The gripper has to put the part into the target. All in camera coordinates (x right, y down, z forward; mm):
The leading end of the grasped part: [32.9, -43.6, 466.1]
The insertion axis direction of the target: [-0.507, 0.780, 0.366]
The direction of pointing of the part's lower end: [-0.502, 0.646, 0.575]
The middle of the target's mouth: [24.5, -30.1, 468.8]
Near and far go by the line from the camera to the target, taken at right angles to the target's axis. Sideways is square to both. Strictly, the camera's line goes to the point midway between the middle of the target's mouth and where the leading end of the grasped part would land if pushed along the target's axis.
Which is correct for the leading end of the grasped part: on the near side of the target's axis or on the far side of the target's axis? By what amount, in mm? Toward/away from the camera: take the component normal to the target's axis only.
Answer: Far side, 3.2 mm

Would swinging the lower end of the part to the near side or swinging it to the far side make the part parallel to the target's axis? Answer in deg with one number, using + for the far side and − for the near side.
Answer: -14

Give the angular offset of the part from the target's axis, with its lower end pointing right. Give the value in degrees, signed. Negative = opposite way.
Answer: -4
